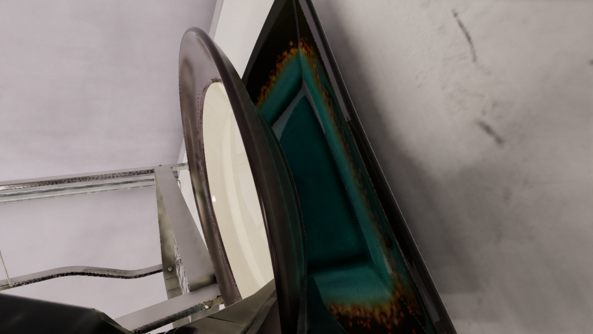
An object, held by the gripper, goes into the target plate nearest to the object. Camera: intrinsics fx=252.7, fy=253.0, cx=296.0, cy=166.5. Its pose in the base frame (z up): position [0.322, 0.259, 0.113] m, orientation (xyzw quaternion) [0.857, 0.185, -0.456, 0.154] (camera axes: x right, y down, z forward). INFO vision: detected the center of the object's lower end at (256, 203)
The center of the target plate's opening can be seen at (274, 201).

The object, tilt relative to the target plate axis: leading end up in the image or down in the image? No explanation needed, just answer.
up
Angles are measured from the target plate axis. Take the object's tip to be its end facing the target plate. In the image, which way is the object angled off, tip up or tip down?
Tip up
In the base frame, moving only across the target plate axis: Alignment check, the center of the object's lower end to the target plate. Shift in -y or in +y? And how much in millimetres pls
0.5 mm +y
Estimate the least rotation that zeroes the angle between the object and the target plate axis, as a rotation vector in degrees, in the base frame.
[-7, 2, 0]
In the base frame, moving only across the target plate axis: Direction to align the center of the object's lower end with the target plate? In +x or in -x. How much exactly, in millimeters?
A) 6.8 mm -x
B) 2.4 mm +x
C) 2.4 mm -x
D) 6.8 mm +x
B
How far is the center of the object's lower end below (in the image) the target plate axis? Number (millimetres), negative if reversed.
-1.1
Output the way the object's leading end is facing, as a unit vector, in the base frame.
[0.04, 0.12, -0.99]
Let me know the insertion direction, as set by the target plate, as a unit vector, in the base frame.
[0.00, 0.00, -1.00]
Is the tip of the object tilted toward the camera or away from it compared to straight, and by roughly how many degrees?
Toward the camera, 6°
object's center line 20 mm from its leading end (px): (229, 210)
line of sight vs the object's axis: 74°
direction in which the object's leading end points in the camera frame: [0.87, -0.18, 0.45]
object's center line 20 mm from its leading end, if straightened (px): (229, 208)
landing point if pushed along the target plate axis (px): (273, 200)
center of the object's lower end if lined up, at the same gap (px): (257, 205)
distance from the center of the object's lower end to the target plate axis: 2.5 mm
